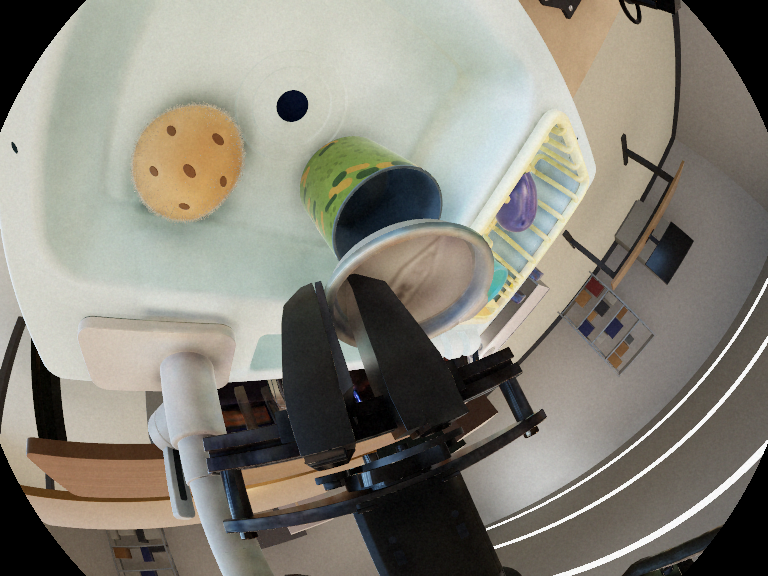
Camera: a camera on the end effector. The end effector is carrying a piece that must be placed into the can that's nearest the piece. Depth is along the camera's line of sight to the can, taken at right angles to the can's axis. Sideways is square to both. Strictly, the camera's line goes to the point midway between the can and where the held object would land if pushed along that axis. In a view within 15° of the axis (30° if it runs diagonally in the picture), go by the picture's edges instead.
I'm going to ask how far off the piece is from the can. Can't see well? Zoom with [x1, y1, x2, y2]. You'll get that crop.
[160, 110, 480, 430]
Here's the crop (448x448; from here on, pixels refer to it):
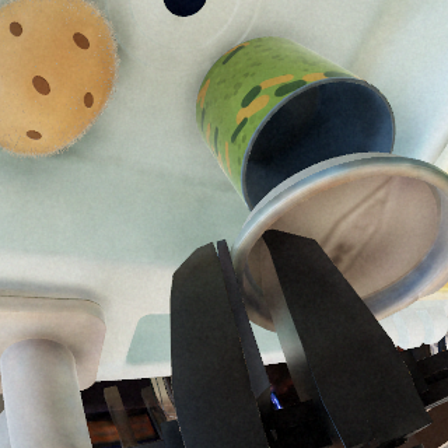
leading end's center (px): (346, 242)
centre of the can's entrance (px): (325, 161)
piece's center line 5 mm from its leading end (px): (352, 256)
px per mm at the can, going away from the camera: 2.0
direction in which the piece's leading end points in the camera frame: [-0.27, -0.72, 0.63]
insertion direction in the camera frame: [-0.49, -0.64, 0.60]
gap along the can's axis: 39.6 mm
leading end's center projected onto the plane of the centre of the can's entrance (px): (281, 168)
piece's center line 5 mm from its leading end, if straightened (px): (356, 254)
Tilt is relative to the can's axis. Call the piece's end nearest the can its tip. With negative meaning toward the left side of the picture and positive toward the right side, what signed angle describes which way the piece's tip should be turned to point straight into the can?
-12.4°
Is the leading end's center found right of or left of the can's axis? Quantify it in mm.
left, 12.3 mm
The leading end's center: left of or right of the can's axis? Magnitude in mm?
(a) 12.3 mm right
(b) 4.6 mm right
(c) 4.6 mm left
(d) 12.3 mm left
d
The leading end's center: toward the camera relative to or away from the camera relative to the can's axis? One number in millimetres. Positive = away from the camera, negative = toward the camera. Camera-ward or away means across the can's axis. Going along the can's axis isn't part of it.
-12.0
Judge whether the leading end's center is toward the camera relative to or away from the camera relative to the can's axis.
toward
